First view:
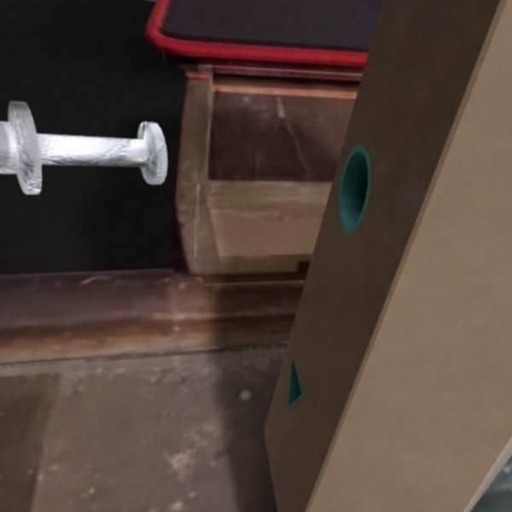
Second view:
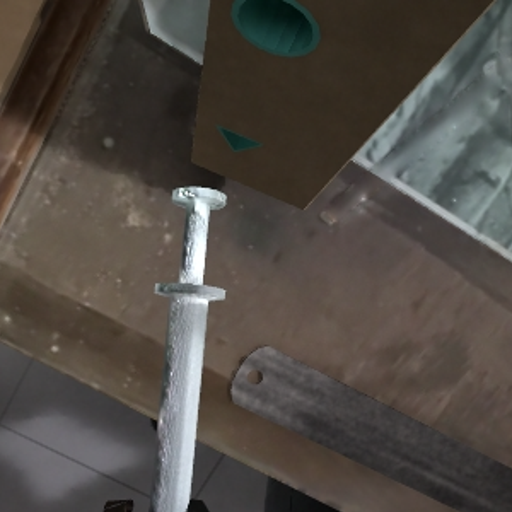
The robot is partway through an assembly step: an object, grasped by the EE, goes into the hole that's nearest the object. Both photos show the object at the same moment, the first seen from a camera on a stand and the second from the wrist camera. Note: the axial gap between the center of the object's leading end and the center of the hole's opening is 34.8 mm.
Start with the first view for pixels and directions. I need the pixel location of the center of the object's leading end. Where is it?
[156, 153]

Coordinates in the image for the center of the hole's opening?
[353, 189]

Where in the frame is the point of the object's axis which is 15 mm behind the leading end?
[49, 149]

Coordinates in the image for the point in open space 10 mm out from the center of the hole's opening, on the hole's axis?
[303, 180]

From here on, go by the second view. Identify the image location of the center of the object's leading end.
[199, 195]

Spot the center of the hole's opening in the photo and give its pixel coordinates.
[274, 25]

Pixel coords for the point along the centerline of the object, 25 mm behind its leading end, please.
[185, 330]

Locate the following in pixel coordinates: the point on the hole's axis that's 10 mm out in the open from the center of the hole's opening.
[253, 74]

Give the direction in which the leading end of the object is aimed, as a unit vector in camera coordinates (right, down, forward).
[0.10, -0.99, 0.03]

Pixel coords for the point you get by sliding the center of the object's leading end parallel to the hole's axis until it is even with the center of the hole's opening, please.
[274, 26]

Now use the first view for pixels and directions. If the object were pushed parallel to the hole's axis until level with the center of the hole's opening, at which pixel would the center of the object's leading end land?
[353, 189]

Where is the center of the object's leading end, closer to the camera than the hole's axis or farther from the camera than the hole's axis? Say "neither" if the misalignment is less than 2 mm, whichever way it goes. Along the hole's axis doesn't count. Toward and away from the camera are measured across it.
neither

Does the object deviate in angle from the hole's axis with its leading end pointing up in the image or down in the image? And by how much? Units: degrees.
9 degrees up

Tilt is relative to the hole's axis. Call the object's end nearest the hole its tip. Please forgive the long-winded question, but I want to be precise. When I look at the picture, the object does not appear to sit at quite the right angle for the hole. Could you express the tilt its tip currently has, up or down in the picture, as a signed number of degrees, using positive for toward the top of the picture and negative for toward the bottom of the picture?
+9°

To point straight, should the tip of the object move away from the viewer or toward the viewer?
toward

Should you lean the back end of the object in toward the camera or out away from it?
away
